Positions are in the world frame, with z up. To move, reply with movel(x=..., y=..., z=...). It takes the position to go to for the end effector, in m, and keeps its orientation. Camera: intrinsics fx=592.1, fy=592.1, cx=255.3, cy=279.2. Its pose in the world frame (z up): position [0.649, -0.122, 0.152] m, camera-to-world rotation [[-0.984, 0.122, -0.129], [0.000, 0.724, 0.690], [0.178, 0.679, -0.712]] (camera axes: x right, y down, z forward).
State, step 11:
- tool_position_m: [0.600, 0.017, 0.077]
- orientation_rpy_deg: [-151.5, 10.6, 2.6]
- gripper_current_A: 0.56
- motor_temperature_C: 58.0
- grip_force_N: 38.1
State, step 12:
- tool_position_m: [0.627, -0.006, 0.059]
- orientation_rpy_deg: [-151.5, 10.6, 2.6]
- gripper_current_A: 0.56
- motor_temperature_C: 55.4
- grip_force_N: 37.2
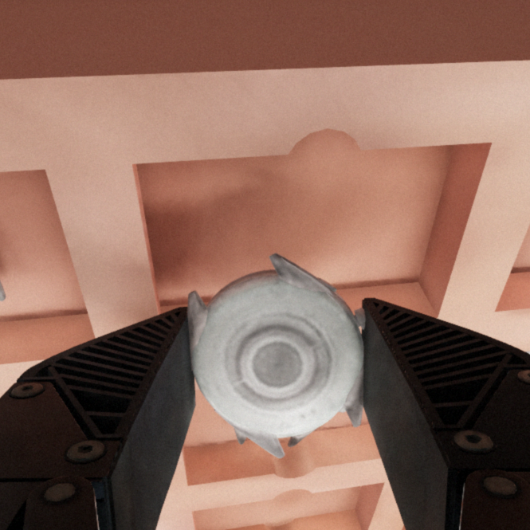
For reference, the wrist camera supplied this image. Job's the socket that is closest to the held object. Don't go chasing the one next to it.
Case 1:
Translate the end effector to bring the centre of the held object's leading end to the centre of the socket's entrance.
movel(x=0.615, y=-0.021, z=0.042)

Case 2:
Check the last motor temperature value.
55.4 C

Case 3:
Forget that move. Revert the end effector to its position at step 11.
movel(x=0.600, y=0.017, z=0.077)
